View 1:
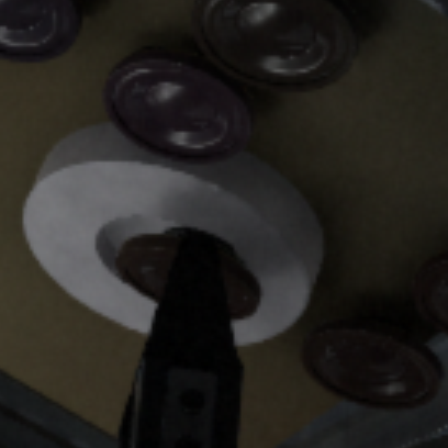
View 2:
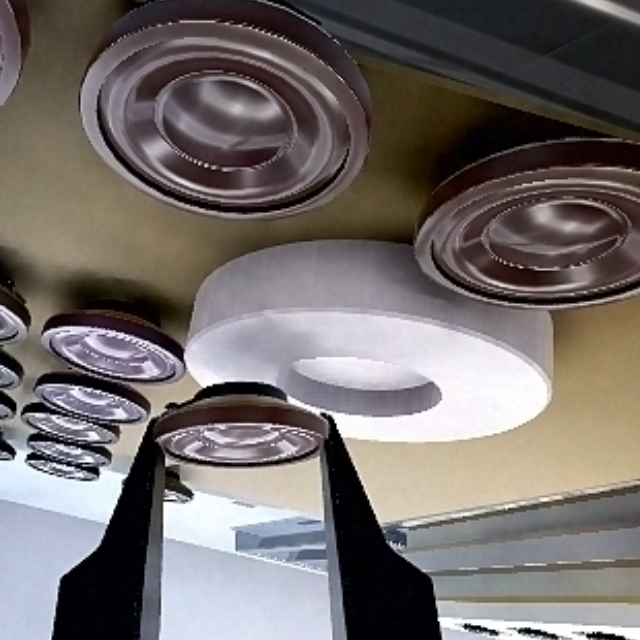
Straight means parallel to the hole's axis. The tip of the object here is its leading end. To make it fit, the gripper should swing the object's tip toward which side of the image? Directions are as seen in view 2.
Right
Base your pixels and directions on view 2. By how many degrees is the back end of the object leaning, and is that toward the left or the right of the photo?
10°, toward the right.
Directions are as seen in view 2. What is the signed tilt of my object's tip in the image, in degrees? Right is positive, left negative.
-10°
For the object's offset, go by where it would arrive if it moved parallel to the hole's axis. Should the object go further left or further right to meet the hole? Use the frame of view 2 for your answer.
right
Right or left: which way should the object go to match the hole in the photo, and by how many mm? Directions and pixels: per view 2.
Right, 21.8 mm
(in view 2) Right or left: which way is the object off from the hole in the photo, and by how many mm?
Left, 21.8 mm
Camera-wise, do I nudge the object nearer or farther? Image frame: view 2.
farther
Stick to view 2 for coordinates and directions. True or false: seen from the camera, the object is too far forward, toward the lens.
True
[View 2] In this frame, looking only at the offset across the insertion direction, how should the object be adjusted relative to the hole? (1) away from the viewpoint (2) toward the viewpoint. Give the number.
1
